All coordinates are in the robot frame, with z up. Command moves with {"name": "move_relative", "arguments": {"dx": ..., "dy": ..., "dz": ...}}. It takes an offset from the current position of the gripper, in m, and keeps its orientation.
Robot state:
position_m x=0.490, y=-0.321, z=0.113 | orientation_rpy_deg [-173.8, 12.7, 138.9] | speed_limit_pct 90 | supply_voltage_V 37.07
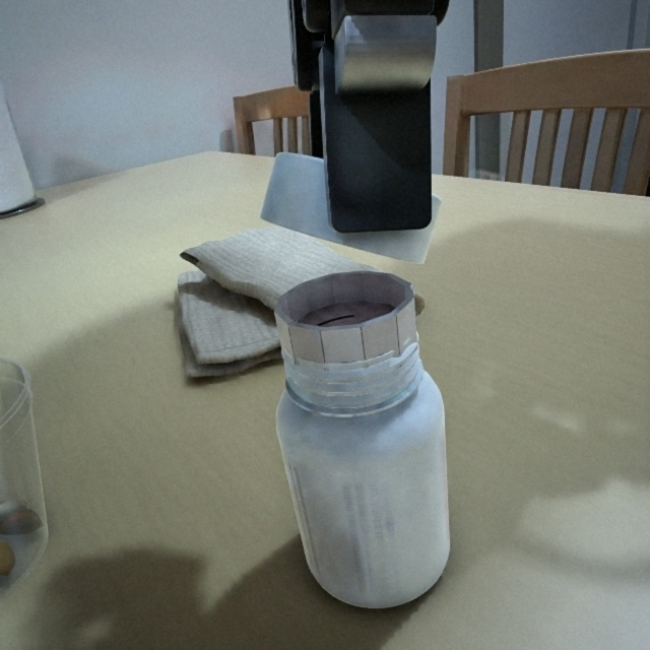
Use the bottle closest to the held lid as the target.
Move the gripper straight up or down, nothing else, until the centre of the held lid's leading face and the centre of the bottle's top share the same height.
{"name": "move_relative", "arguments": {"dx": 0.000, "dy": 0.000, "dz": -0.015}}
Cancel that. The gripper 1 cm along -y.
{"name": "move_relative", "arguments": {"dx": 0.000, "dy": -0.010, "dz": 0.000}}
